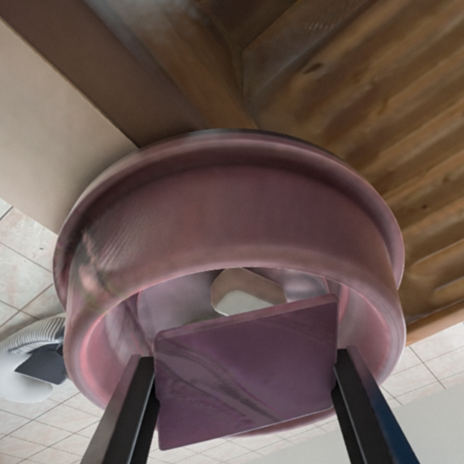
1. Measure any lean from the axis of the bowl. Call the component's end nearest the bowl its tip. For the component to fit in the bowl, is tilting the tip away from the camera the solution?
No
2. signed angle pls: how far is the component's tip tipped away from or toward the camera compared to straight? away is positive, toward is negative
+11°
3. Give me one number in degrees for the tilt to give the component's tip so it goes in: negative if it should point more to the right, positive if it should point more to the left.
+3°
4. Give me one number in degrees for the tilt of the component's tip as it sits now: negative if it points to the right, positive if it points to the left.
-3°
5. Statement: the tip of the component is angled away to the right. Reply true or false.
true
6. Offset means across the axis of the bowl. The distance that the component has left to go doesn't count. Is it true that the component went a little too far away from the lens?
No
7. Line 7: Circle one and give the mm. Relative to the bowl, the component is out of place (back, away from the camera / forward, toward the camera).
Forward, toward the camera, 20.3 mm
